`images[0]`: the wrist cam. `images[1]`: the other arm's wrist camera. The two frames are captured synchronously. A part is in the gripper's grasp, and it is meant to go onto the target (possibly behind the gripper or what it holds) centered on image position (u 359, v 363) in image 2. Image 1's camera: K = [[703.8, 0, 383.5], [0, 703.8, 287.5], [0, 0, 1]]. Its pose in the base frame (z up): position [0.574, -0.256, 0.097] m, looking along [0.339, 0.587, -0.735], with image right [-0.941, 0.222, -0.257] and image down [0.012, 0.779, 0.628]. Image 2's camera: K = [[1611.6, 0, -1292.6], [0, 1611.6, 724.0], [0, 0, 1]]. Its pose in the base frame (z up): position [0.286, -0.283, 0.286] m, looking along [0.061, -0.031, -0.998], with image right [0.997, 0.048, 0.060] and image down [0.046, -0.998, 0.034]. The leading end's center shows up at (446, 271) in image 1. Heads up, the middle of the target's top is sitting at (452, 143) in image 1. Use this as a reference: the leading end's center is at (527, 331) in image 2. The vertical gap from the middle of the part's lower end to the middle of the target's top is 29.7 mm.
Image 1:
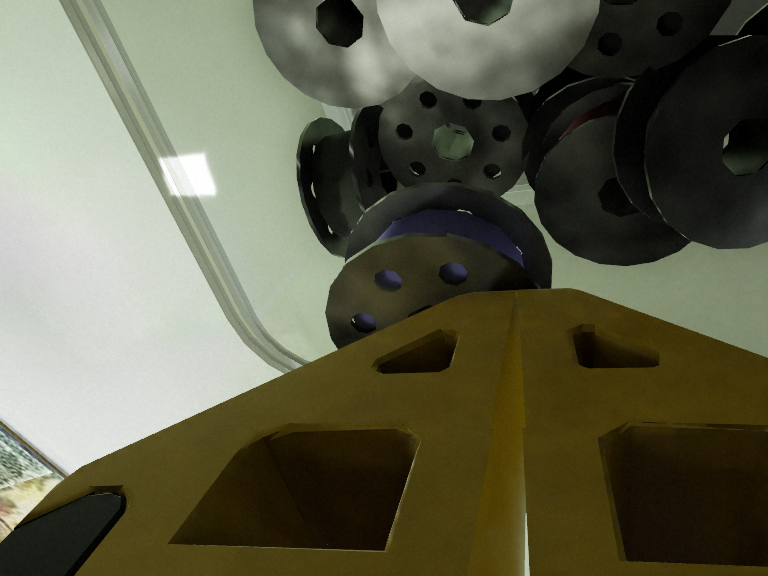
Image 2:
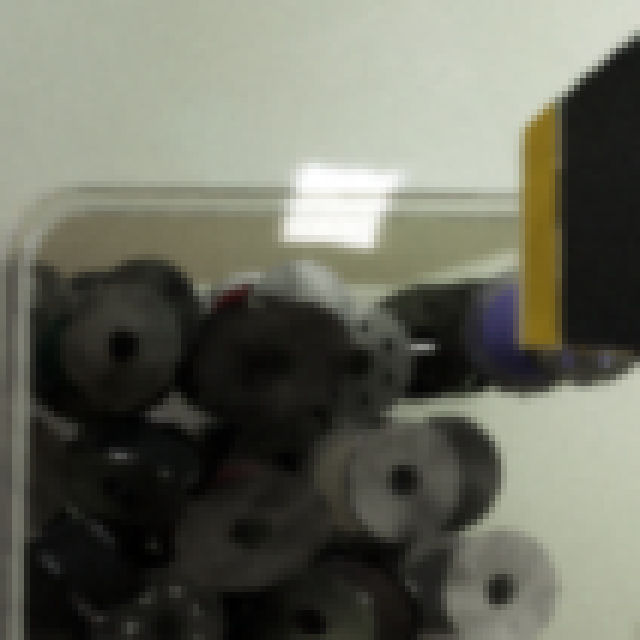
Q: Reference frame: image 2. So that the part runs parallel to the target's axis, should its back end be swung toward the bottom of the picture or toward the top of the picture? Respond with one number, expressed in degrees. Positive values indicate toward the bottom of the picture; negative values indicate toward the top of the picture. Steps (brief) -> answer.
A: Leading end at (527, 331)
10 mm back along its center line: (598, 317)
If it were straight, that would be at (603, 317)
The difference has a component of 1.2 px toward the top of the picture
At about 6.44 px/mm, that's 1.2 / 6.44 = 0.2 mm
Its back end leans asin(0.2 / 10) = 1° that way, so its leading end points toward the bottom of the picture
=> 1

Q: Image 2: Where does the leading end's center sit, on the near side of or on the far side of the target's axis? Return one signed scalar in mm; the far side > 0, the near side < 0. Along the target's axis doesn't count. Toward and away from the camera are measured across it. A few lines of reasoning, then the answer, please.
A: Image 2: leading end at (527, 331), target at (359, 363)
Image 1: leading end at (446, 271), target at (452, 143)
Let g be the gap along the axis, d the offset away from image 2's camera, and s the offset downward in image 2
s ≈ -0.4 mm
In image 2 it looks 19.1 mm out along the axis: 0.76 g + 0.65 d = 19.1
In image 1 it looks 4.2 mm across the axis (right is positive): -0.75 d - 0.66 s = 4.2
Solving: g = 29.6 mm, d = -5.2 mm
=> -5.2

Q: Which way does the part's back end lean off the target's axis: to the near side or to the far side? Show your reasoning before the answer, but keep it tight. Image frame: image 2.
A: If it were straight, the part would be seen about 52° from end-on
It's seen about 48° from end-on
Its back end leans 52 - 48 = 4° to the near side, so its leading end points to the far side
=> near side
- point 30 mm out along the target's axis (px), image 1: (398, 280)
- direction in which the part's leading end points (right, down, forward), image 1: [0.18, -0.63, 0.76]
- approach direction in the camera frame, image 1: [0.26, -0.63, 0.73]
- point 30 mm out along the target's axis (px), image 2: (559, 327)
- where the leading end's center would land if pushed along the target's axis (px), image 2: (331, 365)
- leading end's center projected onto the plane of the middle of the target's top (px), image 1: (489, 134)

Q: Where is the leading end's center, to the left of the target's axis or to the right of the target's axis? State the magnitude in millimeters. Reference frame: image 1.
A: right, 4.4 mm

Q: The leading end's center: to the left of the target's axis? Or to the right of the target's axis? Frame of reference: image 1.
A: right
